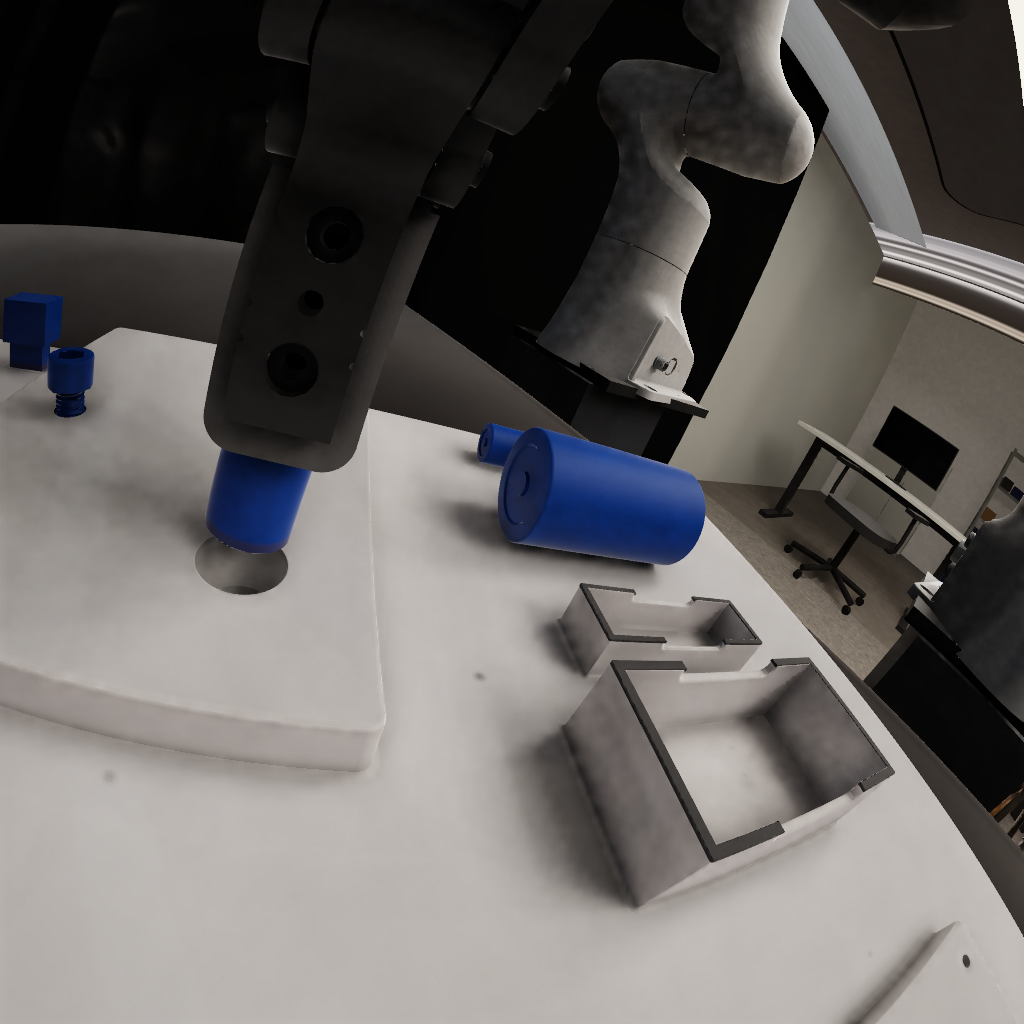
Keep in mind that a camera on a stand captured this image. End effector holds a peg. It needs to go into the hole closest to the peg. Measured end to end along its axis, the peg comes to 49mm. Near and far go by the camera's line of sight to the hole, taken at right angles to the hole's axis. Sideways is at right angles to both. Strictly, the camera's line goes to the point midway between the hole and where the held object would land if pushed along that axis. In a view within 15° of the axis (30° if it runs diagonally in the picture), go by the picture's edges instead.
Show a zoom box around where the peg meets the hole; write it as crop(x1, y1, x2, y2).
crop(140, 430, 340, 630)
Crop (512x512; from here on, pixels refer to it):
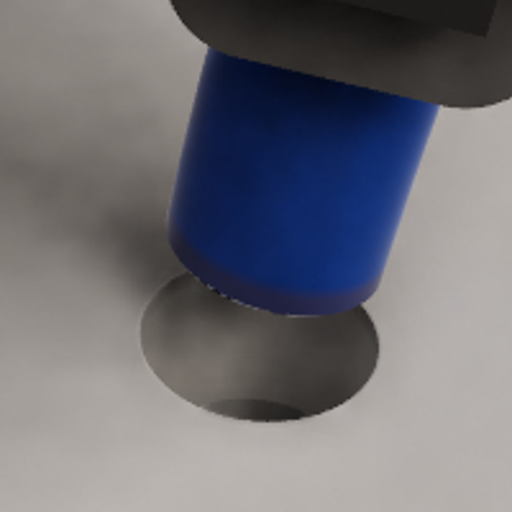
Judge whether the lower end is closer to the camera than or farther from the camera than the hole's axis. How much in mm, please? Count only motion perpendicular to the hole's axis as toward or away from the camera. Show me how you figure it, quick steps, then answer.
Lower end at (273, 249), hole at (259, 334)
Gap along the axis ≈ 3.3 mm
Pushed straight in, it lands at (270, 287)
Its miss has a component of 47.8 px farther from the camera
Scale that way ≈ 9.02 px/mm
Offset = 47.8 / 9.02 = 5.3 mm
Final answer: 5.3 mm farther
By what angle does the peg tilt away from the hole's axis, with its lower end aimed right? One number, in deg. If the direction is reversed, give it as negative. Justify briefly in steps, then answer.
Lower end at (273, 249)
10 mm back along its center line: (308, 126)
If it were straight, that would be at (286, 126)
The difference has a component of 21.4 px right
At about 14.56 px/mm, that's 21.4 / 14.56 = 1.5 mm
Its tail end leans asin(1.5 / 10) = 9° that way, so its lower end points left
Final answer: -9
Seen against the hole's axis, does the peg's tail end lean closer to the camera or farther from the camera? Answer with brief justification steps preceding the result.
If it were straight, the peg would be seen about 54° from end-on
It's seen about 58° from end-on
Its tail end leans 58 - 54 = 4° farther from the camera, so its lower end points closer to the camera
Final answer: farther
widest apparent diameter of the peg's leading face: 223 px
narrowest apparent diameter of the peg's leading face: 124 px
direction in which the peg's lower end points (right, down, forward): [-0.46, 0.83, 0.32]
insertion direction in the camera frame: [-0.36, 0.82, 0.44]
